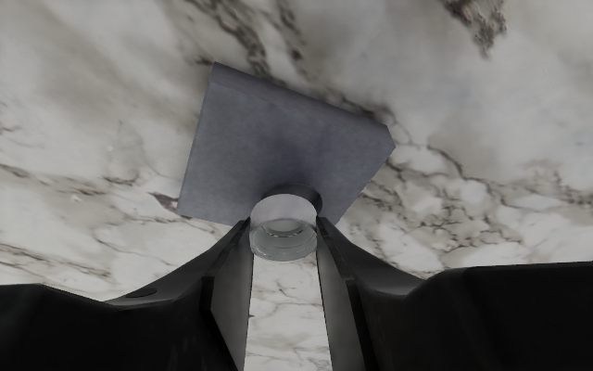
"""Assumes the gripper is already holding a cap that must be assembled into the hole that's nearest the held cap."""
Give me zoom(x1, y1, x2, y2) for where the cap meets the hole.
zoom(200, 110, 370, 280)
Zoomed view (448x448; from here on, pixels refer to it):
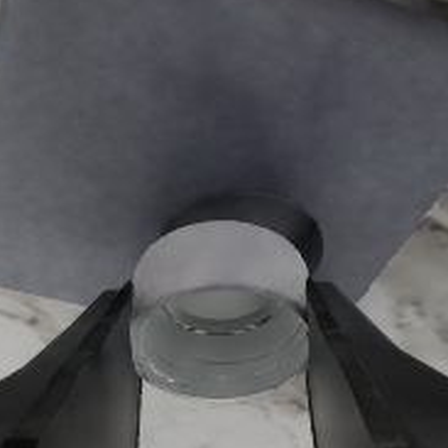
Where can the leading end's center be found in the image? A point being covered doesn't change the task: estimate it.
(221, 278)
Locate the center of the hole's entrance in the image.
(239, 251)
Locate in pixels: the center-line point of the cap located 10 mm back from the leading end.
(222, 324)
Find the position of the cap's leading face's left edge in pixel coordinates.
(134, 281)
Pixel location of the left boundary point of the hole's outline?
(155, 253)
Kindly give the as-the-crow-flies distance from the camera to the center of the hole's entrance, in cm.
16.3 cm
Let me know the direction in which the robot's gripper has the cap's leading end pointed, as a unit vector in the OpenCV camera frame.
[-0.05, -0.68, 0.73]
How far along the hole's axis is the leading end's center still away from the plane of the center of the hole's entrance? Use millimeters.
13 mm
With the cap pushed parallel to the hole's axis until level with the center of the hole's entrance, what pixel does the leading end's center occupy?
(220, 222)
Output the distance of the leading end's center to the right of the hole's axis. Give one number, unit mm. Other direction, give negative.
-4
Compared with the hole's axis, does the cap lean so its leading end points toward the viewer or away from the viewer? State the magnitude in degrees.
away, 0.4°
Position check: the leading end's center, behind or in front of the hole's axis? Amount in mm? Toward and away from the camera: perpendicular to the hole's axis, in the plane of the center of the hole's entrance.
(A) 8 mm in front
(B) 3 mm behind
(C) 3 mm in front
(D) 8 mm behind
A
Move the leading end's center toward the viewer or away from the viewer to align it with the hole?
away
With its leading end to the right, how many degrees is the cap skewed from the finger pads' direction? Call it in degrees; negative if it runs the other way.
-0.8
